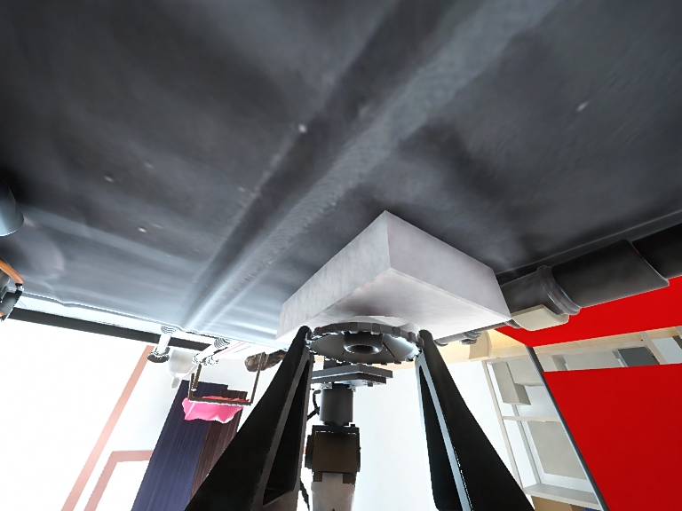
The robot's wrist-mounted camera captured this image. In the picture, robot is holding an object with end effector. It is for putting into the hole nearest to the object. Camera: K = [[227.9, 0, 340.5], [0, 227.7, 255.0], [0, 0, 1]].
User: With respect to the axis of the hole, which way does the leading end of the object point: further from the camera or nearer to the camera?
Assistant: further
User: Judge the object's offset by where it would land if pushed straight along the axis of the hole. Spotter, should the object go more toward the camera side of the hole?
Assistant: No
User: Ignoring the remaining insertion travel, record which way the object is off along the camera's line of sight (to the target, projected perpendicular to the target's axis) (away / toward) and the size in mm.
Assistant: Toward, 21.3 mm
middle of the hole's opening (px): [376, 331]
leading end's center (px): [363, 320]
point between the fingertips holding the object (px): [363, 332]
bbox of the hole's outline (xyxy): [335, 316, 420, 342]
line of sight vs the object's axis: 68°
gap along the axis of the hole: 1.2 mm
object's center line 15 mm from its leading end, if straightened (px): [363, 352]
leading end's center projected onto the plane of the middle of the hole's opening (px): [363, 317]
